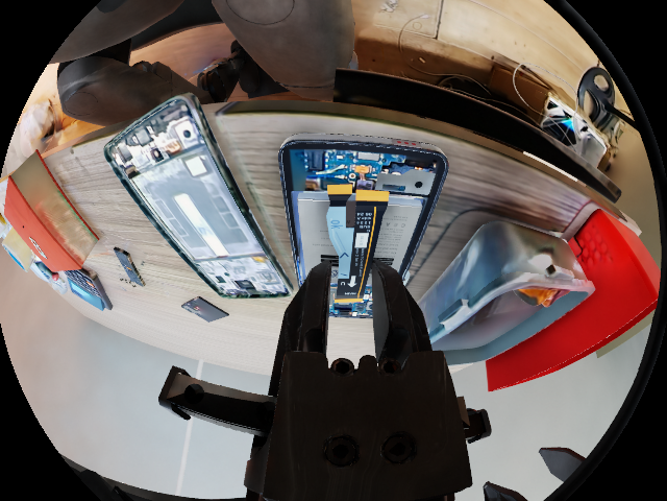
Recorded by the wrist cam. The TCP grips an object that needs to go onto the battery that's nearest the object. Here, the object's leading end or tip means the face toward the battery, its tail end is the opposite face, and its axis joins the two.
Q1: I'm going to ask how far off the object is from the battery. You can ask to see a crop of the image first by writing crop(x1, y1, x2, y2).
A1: crop(240, 60, 490, 310)
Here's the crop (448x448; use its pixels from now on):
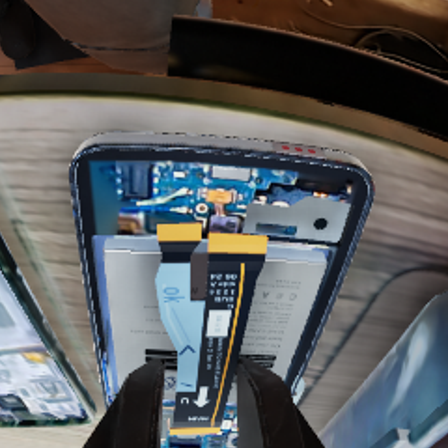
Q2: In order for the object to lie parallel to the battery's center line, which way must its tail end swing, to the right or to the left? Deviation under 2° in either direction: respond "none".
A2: none
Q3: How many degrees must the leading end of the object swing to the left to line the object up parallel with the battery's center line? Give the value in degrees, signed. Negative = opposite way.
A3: -1.5
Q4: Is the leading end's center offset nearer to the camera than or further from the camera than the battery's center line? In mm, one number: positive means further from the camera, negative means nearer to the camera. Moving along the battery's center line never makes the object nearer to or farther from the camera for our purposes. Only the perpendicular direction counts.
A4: -4.4
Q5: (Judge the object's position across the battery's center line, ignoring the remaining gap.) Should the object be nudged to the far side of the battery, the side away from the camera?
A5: Yes
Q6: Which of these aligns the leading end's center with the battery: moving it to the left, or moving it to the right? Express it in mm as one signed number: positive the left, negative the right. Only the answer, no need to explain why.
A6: -0.2
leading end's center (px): (206, 358)
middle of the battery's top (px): (206, 341)
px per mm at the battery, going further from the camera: 2.1
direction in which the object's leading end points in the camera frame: [0.02, -0.76, 0.64]
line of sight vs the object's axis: 52.3°
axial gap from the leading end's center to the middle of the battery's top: 10.3 mm
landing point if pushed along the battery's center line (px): (206, 332)
